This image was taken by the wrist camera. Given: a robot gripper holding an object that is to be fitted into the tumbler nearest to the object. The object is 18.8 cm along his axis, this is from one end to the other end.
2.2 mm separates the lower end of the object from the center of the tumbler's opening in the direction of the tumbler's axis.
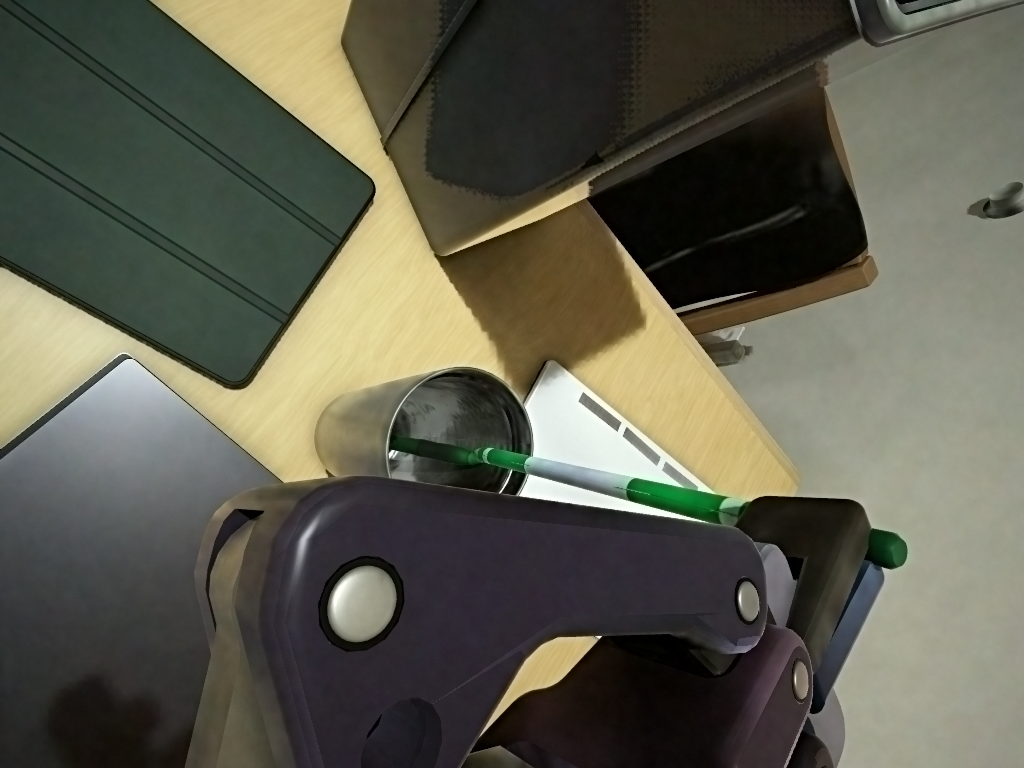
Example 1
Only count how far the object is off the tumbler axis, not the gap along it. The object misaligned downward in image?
Yes
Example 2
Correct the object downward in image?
No
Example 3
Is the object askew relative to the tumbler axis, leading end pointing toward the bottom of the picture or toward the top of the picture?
up
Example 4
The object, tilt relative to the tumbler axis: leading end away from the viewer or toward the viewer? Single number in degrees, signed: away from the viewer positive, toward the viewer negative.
2.6
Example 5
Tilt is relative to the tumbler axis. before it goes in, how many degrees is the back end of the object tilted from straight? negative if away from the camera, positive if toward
+2.6°
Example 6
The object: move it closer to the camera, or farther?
Closer
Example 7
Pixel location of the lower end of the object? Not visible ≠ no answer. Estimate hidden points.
[474, 452]
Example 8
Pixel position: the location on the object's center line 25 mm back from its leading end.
[496, 457]
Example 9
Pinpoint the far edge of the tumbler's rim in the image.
[531, 457]
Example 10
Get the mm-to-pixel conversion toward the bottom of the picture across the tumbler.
2.1
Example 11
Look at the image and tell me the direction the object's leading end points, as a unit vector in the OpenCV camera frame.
[-0.47, 0.02, 0.88]
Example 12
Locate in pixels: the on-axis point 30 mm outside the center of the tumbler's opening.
[495, 452]
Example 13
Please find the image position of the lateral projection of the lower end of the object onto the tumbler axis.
[467, 448]
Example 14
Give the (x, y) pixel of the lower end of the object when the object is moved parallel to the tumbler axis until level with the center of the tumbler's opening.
[472, 451]
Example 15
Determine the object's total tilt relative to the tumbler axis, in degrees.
3.3°
